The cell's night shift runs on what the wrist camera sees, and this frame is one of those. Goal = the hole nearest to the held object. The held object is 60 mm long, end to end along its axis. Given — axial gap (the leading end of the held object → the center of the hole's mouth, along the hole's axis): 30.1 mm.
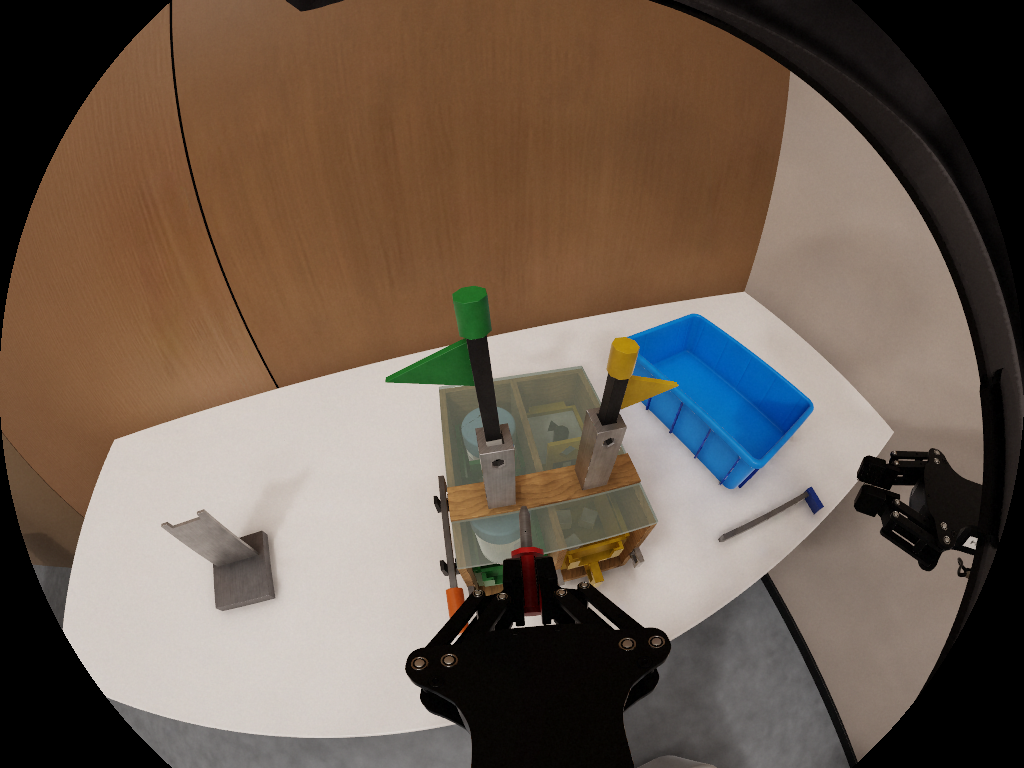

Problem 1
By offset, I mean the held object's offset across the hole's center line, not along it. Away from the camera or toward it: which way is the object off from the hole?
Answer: away

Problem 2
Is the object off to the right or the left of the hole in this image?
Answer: The right

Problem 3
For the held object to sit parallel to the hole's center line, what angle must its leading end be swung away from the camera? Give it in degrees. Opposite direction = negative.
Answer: -2

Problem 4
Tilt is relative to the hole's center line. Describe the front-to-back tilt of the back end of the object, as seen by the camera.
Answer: Leaning toward the camera
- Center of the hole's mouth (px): (498, 463)
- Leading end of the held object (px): (523, 506)
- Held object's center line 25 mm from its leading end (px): (526, 548)
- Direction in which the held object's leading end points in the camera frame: [-0.04, -0.67, 0.74]
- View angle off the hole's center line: 56 deg
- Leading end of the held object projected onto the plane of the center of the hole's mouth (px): (512, 462)
